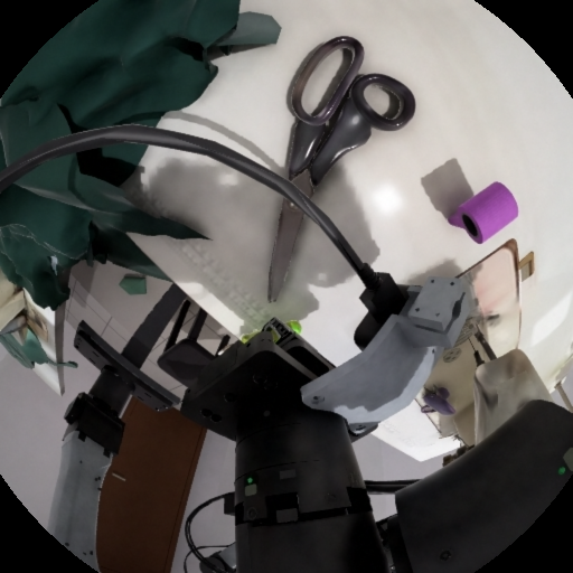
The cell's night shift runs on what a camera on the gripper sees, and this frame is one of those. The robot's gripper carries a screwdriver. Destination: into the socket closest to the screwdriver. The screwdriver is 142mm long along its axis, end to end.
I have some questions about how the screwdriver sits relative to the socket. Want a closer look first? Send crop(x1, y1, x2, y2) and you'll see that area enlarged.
crop(190, 130, 530, 470)
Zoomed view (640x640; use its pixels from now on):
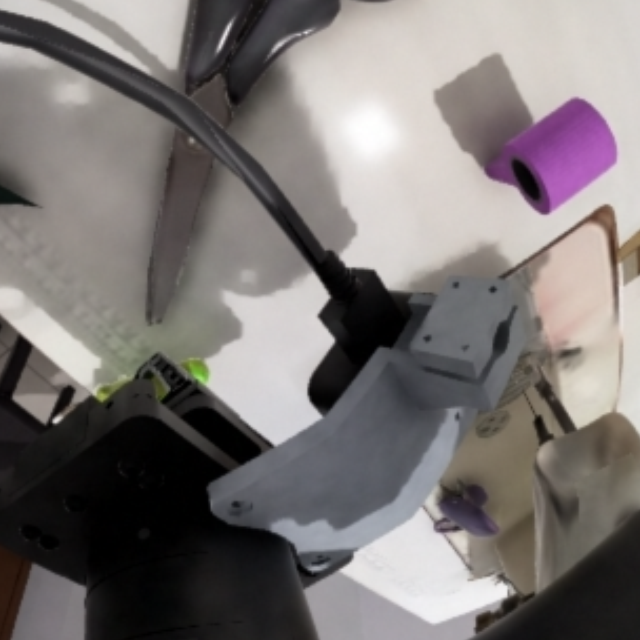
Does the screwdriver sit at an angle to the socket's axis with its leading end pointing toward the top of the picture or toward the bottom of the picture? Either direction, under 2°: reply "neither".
down
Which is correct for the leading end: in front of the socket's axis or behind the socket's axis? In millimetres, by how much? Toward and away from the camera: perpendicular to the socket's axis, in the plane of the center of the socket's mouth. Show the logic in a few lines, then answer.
Leading end at (204, 370), socket at (526, 180)
Gap along the axis ≈ 141.4 mm
Pushed straight in, it lands at (518, 176)
Its miss has a component of 4.2 px away from the viewer
Scale that way ≈ 0.94 px/mm
Offset = 4.2 / 0.94 = 4.5 mm
So: behind, 4.5 mm
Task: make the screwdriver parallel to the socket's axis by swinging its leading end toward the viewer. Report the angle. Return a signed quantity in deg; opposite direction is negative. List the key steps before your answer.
If it were straight, the screwdriver would be seen about 117° from end-on
It's seen about 132° from end-on
Its back end leans 132 - 117 = 15° away from the viewer, so its leading end points toward the viewer
So: -15
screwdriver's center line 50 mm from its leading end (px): (130, 393)
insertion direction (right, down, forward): [0.76, -0.50, -0.42]
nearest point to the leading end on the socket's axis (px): (202, 378)
